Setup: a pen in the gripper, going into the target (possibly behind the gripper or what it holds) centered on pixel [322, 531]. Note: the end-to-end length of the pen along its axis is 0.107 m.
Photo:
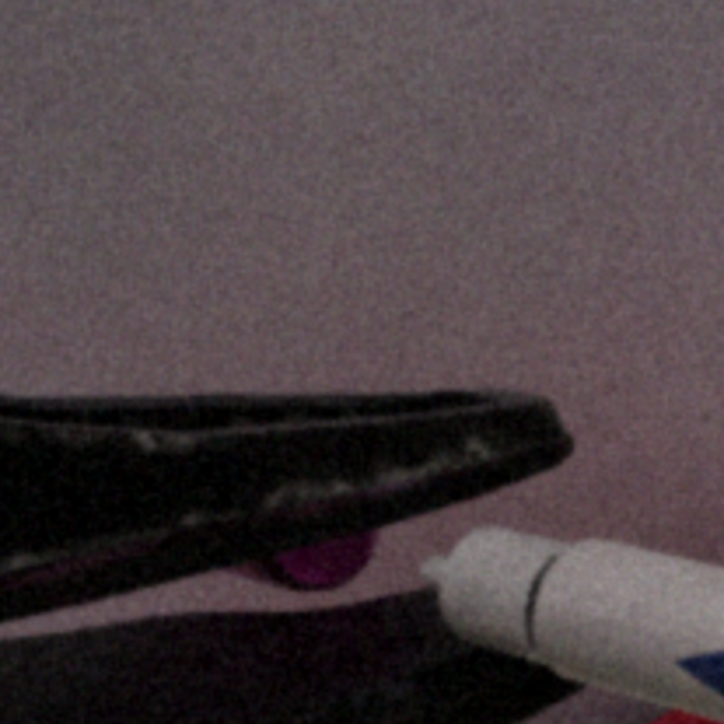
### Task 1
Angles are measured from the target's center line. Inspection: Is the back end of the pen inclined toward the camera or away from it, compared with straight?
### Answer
The back end is inclined 13.0° away from the camera.

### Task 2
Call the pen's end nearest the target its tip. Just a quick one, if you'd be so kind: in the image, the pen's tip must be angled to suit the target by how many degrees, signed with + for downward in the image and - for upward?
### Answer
+1.9°

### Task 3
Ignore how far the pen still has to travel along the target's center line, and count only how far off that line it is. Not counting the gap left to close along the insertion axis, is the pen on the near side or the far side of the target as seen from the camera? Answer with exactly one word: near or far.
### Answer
near
